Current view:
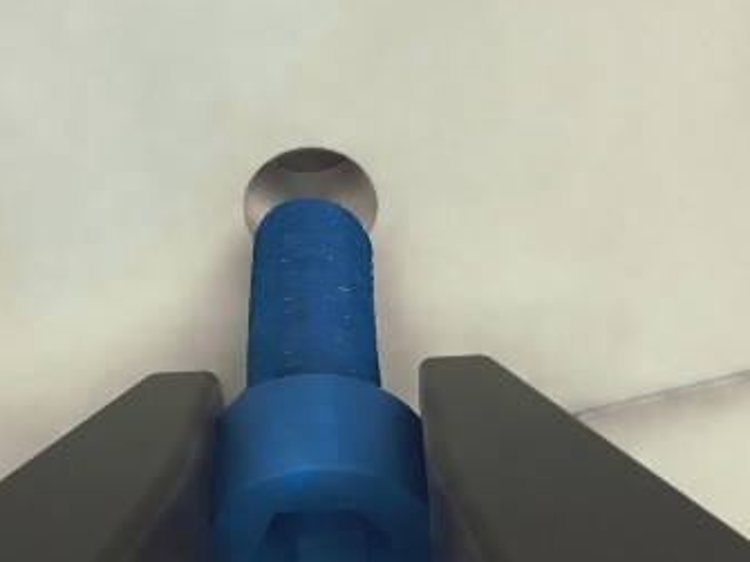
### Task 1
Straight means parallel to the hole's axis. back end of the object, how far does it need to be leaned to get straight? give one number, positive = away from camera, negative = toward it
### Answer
-5°
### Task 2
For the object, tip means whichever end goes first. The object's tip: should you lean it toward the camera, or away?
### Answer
away
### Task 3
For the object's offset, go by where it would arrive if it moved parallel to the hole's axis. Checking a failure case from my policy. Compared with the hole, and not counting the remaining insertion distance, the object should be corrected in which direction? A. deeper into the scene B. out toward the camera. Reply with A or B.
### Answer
B
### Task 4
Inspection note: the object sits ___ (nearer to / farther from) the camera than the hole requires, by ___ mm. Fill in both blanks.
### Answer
Farther from, 2 mm
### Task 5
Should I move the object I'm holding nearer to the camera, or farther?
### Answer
I should move it nearer.
